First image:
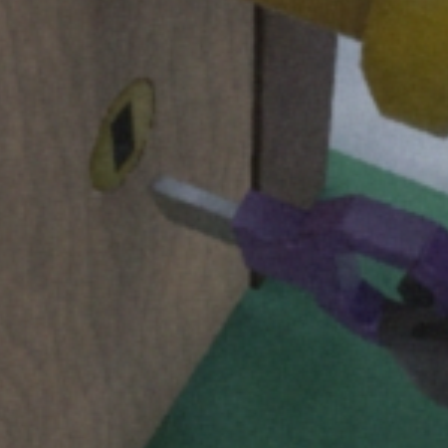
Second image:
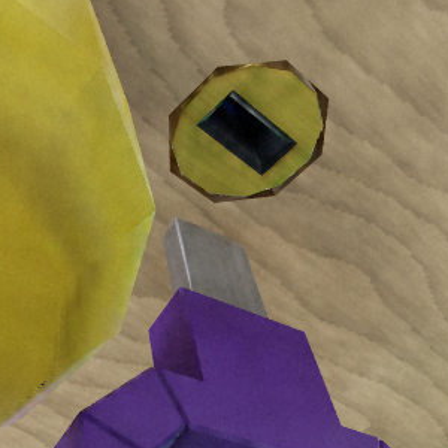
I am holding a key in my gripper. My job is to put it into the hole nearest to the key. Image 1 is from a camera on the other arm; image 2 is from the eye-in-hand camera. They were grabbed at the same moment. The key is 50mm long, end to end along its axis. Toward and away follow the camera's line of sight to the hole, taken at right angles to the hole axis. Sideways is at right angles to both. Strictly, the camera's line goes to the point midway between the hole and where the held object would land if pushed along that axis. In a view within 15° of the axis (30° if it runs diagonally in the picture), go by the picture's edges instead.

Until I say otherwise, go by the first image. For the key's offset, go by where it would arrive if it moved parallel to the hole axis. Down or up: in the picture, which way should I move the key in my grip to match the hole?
up

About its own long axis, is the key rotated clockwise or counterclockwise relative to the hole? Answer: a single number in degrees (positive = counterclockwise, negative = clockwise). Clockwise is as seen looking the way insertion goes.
15.0

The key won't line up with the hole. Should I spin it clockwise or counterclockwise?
Spin it 15.0° clockwise.

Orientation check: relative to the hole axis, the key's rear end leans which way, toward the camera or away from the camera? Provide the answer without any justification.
Toward

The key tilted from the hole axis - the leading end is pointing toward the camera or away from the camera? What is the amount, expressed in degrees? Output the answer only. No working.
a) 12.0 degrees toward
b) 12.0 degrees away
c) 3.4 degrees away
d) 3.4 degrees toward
c

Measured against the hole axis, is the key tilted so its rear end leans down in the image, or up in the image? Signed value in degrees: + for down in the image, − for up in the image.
-2.5

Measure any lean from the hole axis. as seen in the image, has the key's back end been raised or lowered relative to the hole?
it's been raised.

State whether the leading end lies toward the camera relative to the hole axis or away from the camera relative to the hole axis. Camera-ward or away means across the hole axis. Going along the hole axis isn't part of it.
Toward

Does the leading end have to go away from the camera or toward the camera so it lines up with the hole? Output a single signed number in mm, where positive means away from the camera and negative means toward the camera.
7.1
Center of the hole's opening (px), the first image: [122, 137]
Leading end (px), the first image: [153, 193]
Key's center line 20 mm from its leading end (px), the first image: [276, 240]
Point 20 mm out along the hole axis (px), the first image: [238, 186]
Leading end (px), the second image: [200, 231]
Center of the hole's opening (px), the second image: [247, 135]
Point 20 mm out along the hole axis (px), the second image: [301, 245]
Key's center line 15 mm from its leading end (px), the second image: [227, 328]
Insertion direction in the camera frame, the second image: [-0.17, -0.57, 0.81]
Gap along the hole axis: 10.7 mm
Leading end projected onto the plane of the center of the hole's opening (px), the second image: [181, 174]
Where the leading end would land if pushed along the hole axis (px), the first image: [90, 166]
